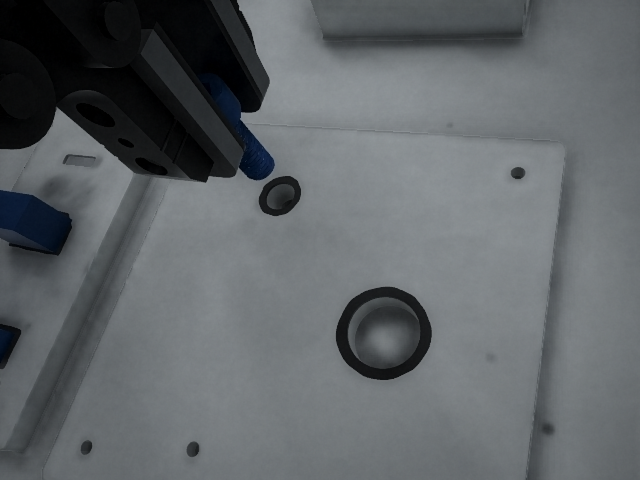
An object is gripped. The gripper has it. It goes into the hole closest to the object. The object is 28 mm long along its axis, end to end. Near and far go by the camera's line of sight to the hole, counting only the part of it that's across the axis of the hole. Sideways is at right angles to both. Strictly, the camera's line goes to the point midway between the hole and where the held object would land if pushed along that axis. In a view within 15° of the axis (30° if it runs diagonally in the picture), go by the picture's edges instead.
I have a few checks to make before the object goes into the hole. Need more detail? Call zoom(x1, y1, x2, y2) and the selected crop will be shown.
zoom(220, 120, 320, 220)
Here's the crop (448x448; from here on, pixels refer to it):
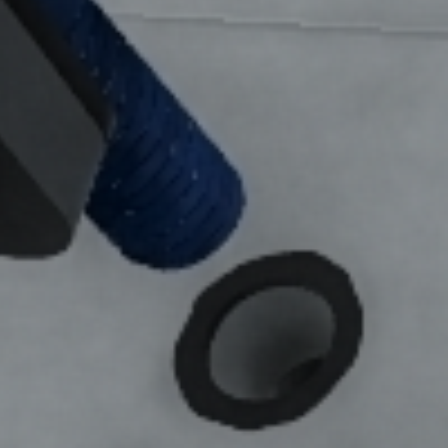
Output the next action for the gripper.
Tilt the object's back end 4° right and 4° closer to the camera, pivoting on its bottom. Then push it straight in.
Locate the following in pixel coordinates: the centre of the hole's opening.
(268, 339)
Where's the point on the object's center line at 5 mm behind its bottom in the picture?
(139, 165)
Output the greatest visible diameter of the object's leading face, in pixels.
141 px
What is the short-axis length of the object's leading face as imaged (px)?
101 px
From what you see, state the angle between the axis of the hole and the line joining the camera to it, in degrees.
37°
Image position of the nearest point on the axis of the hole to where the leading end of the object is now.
(181, 220)
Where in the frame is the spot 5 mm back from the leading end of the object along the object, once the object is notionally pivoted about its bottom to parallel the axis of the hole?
(146, 165)
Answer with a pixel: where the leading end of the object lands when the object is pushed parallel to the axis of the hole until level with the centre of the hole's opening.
(267, 334)
